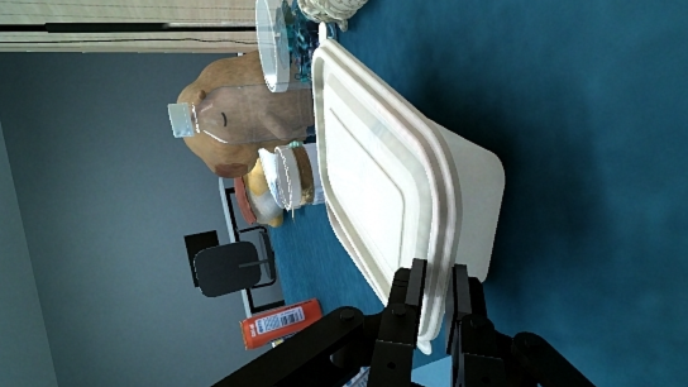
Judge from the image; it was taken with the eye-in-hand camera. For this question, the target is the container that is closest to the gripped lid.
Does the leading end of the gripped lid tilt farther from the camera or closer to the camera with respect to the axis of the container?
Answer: Closer
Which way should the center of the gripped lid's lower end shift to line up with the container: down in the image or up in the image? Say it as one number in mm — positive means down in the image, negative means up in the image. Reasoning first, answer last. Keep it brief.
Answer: Leading end at (370, 177), container at (363, 197)
Gap along the axis ≈ 5.8 mm
Pushed straight on, it lands at (379, 176)
Its miss has a component of 18.4 px up in the image
Scale that way ≈ 1.52 px/mm
Offset = 18.4 / 1.52 = 12.1 mm
Answer: 12.1
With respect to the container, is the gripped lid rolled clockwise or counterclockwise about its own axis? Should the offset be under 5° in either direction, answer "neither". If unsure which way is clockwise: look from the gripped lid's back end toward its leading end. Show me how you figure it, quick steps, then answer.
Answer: Across its leading end, its midline runs from (368, 257) to (374, 64)
Matched to the container, that would run from (375, 267) to (365, 58)
So it's rolled about 10° clockwise
Answer: Clockwise
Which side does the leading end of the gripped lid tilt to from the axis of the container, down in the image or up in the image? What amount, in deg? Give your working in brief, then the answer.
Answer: Leading end at (370, 177)
10 mm back along its center line: (355, 181)
If it were straight, that would be at (355, 180)
The difference has a component of 0.8 px down in the image
At about 1.66 px/mm, that's 0.8 / 1.66 = 0.5 mm
Its back end leans asin(0.5 / 10) = 3° that way, so its leading end points up in the image
Answer: 3° up
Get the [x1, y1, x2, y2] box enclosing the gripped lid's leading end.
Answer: [318, 16, 480, 365]
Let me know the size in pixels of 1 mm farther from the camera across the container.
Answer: 0.5
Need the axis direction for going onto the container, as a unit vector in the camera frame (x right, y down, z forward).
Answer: [0.90, -0.19, 0.38]
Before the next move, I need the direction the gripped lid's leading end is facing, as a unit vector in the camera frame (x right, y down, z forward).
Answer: [0.91, -0.24, 0.34]
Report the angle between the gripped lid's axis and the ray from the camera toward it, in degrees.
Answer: 70
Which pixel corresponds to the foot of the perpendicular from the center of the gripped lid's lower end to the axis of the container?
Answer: (356, 199)
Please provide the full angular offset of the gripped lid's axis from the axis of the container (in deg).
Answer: 3
